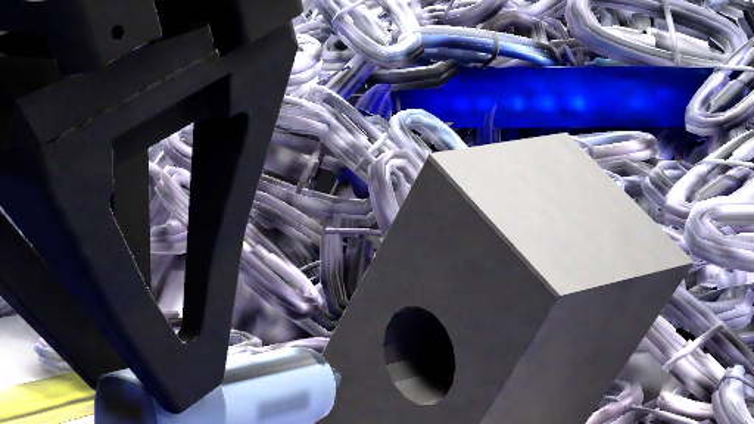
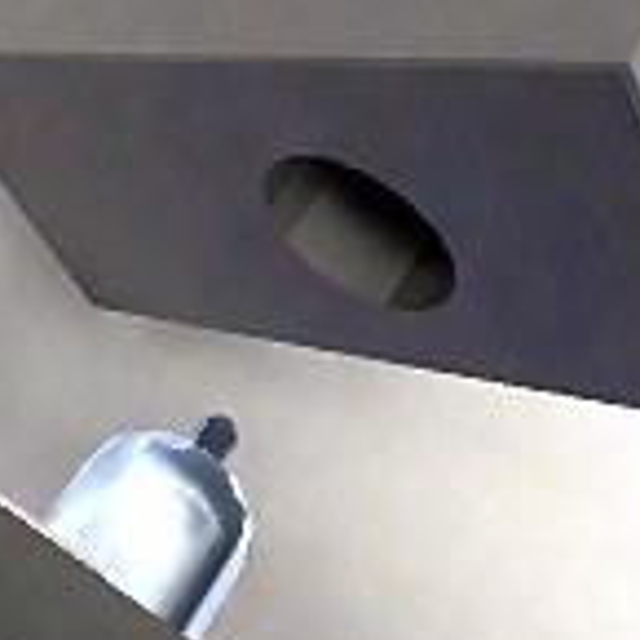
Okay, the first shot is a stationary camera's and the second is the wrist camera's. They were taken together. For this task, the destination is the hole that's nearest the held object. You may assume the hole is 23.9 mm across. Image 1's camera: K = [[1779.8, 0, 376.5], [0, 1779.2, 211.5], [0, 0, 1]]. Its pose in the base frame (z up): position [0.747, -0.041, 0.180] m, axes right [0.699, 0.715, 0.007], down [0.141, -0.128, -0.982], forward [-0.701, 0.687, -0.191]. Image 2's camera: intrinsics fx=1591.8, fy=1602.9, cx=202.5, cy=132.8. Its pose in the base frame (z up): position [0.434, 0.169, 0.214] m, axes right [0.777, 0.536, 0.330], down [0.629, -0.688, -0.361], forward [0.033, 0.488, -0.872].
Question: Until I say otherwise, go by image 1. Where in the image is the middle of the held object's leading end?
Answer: (338, 376)
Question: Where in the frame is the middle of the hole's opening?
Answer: (418, 355)
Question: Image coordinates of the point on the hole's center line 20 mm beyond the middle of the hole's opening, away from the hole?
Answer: (358, 371)
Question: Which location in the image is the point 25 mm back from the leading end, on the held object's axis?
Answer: (256, 397)
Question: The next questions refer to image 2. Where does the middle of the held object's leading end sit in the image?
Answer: (226, 419)
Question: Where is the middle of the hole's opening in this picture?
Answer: (356, 235)
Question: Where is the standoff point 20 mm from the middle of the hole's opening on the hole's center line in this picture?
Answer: (261, 376)
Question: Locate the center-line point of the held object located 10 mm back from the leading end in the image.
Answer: (173, 499)
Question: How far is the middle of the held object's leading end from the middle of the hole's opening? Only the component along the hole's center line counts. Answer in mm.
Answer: 26.0 mm
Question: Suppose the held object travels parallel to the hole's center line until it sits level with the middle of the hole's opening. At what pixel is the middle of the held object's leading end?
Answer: (352, 233)
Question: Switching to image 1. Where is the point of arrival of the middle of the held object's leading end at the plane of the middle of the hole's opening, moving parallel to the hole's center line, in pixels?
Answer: (417, 356)
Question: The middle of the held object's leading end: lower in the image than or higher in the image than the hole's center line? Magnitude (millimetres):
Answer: 0.0 mm
